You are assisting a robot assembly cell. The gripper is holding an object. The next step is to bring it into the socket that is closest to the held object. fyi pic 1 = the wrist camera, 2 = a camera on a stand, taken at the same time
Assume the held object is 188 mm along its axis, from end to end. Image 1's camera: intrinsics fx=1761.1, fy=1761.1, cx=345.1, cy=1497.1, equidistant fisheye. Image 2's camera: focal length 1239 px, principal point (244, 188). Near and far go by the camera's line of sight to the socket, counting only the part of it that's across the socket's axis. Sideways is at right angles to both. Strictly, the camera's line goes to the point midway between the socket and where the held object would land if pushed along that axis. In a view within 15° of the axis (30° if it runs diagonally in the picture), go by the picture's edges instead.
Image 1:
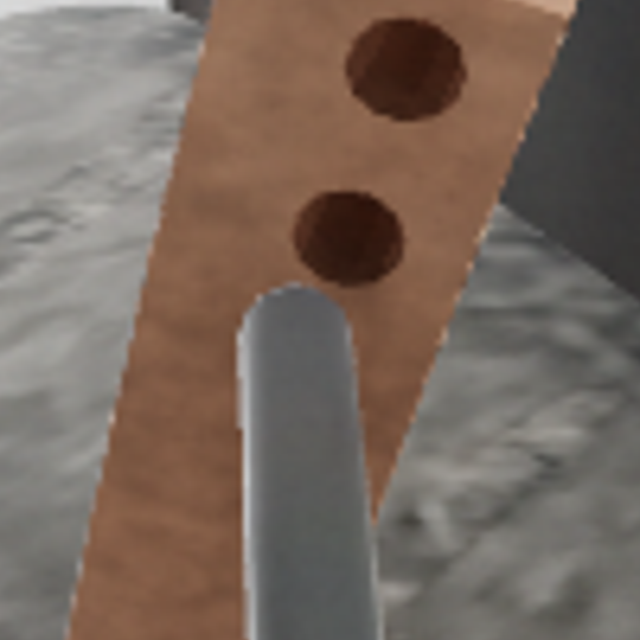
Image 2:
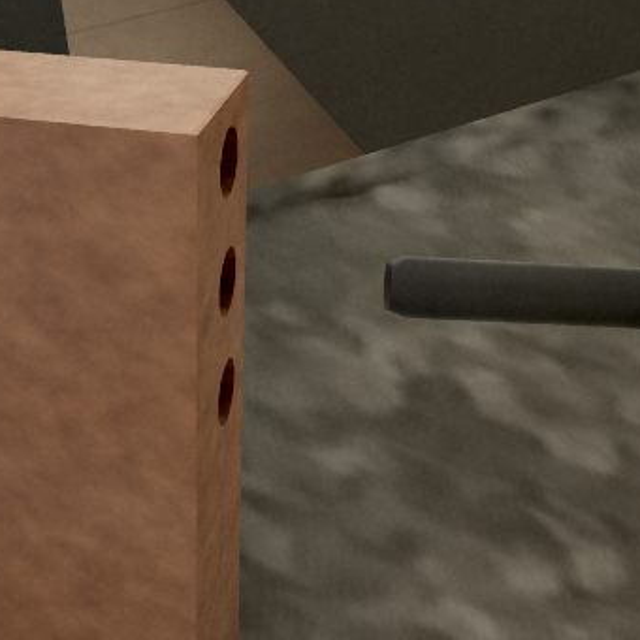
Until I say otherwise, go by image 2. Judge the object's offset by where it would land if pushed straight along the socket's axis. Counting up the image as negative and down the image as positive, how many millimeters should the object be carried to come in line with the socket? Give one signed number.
+1.6 mm
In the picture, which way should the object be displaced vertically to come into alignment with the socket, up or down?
Down
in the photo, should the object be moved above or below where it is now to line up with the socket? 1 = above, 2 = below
2
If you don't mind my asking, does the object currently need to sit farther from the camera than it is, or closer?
farther
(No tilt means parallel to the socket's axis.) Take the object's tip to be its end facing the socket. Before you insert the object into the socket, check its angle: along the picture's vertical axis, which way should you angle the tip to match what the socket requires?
Up
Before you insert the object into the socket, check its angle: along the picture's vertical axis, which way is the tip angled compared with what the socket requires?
Down
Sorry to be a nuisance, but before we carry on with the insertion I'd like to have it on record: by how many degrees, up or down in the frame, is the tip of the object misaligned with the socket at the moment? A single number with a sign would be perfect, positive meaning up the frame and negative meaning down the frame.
-4°
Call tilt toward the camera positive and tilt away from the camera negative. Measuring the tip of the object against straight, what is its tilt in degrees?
+14°
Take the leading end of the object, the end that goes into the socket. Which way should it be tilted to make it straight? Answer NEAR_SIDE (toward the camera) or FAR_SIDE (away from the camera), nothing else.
FAR_SIDE
